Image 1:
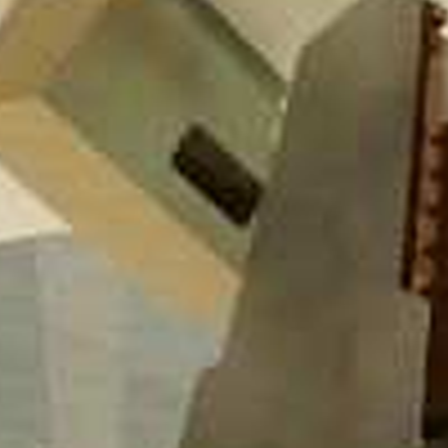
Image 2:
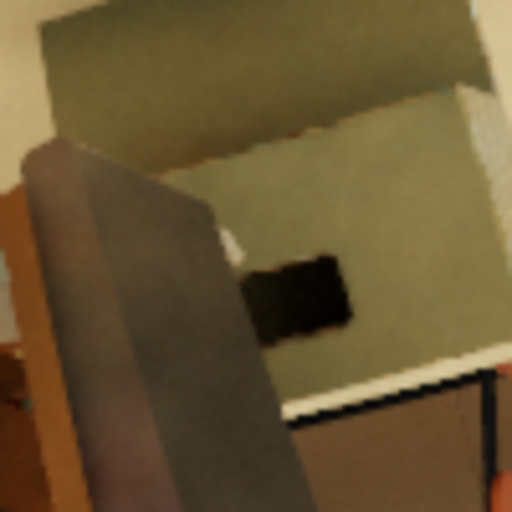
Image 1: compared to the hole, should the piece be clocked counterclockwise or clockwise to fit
clockwise
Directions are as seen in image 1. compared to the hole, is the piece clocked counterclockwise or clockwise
counterclockwise
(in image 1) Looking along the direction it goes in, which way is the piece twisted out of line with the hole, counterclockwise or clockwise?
It's twisted 18° counterclockwise out of line.
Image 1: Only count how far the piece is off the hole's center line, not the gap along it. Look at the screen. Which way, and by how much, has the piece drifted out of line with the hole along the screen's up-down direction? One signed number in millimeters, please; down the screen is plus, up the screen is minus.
-3.7 mm
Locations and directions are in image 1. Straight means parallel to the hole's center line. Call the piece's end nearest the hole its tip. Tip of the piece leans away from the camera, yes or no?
Yes
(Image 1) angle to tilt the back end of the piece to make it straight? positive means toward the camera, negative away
-9°
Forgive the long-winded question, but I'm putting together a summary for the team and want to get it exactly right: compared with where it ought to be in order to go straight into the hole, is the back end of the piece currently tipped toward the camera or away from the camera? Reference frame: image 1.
Toward
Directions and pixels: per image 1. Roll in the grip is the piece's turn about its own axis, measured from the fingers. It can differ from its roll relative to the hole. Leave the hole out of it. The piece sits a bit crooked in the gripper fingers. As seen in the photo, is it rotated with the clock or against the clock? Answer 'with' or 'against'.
against
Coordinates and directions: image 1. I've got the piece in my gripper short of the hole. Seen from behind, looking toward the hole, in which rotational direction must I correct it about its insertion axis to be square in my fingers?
Clockwise
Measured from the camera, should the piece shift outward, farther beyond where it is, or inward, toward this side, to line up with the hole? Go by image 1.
Inward
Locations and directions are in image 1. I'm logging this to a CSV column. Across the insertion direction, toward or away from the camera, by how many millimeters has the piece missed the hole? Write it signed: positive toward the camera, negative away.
-3.7
